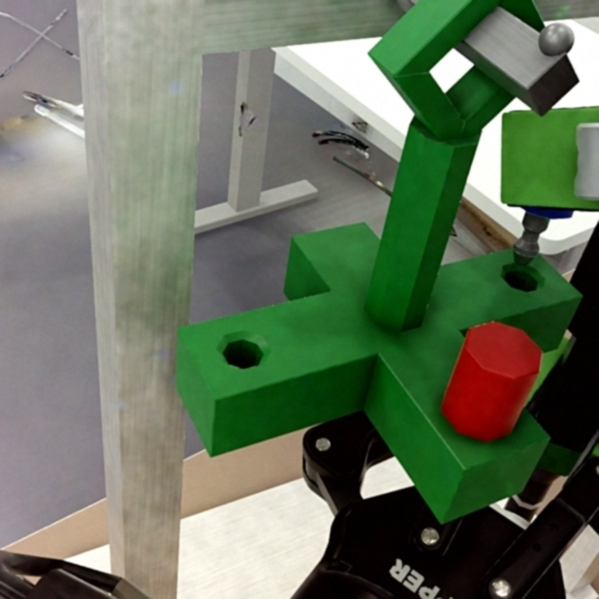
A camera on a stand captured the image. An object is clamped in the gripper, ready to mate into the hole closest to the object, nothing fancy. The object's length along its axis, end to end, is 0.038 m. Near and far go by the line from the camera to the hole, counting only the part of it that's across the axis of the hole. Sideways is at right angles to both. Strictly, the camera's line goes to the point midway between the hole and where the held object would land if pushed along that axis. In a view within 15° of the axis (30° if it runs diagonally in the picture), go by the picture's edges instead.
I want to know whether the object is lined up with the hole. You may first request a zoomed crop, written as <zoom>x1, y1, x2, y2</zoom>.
<zoom>470, 190, 590, 310</zoom>
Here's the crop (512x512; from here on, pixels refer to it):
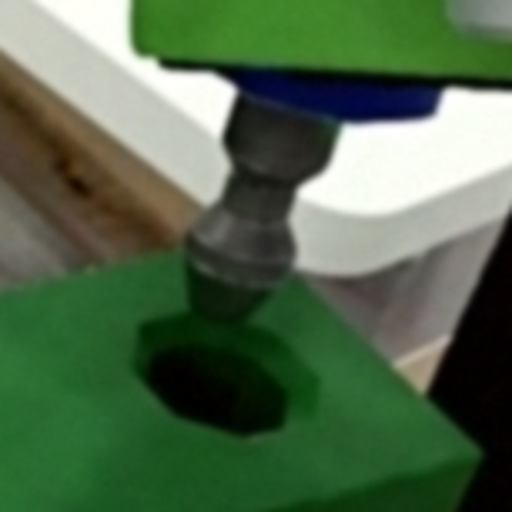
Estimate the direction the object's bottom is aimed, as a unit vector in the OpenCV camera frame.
[-0.19, 0.86, 0.47]
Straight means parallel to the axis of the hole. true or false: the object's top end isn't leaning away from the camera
false
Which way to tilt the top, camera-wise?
Toward the camera.
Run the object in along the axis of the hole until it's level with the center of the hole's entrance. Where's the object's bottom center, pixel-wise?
[203, 347]
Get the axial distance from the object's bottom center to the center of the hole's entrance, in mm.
2.6
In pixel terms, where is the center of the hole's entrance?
[224, 372]
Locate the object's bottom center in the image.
[215, 315]
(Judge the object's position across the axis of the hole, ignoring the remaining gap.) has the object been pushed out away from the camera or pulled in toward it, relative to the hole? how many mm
pushed out away from the camera, 1.9 mm
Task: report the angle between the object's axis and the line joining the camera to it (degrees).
68.4
